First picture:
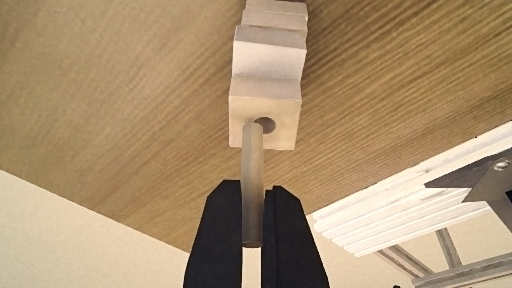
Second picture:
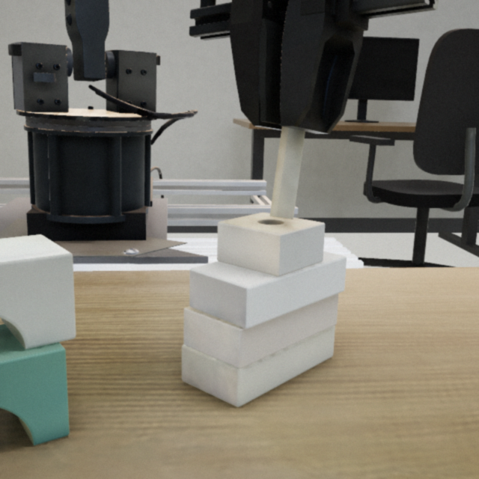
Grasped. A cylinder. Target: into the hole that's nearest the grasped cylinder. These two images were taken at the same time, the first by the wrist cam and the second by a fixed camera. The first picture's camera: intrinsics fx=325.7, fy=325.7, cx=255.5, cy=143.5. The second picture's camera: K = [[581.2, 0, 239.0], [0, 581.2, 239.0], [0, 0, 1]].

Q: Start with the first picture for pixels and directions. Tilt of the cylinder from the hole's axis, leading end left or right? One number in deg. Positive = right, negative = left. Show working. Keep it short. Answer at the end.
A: Leading end at [252, 128]
30 mm back along its center line: [252, 194]
If it were straight, that would be at [249, 184]
The difference has a component of 3.2 px right
At about 2.72 px/mm, that's 3.2 / 2.72 = 1.2 mm
Its tail end leans asin(1.2 / 30) = 2° that way, so its leading end points left
Answer: -2
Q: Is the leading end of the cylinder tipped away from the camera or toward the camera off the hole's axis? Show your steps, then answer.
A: Leading end at [252, 128]
30 mm back along its center line: [252, 194]
If it were straight, that would be at [249, 184]
The difference has a component of 11.0 px away from the camera
At about 1.65 px/mm, that's 11.0 / 1.65 = 6.7 mm
Its tail end leans asin(6.7 / 30) = 13° that way, so its leading end points toward the camera
Answer: toward
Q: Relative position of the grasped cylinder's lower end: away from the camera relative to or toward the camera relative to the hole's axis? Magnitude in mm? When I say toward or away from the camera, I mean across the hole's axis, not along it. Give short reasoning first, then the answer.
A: The first picture: leading end at [252, 128], hole at [264, 126]
The second picture: leading end at [281, 217], hole at [271, 221]
Let g be the gap along the axis, d the offset away from the first picture's camera, and s the offset to the right in the first picture
s ≈ -4.9 mm
In the first picture it looks 1.2 mm out along the axis: 0.67 g + 0.74 d + 0.02 s = 1.2
In the second picture it looks 1.7 mm out along the axis: 0.98 g + 0.16 d + 0.12 s = 1.7
Solving: g = 2.4 mm, d = -0.4 mm
Answer: toward, 0.4 mm
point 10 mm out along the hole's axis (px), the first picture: [263, 142]
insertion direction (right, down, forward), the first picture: [0.03, -0.71, 0.71]
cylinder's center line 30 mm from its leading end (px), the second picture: [292, 137]
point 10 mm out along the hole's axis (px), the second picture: [272, 195]
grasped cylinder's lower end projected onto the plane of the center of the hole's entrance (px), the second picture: [281, 224]
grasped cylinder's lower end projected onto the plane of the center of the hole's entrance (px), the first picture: [252, 124]
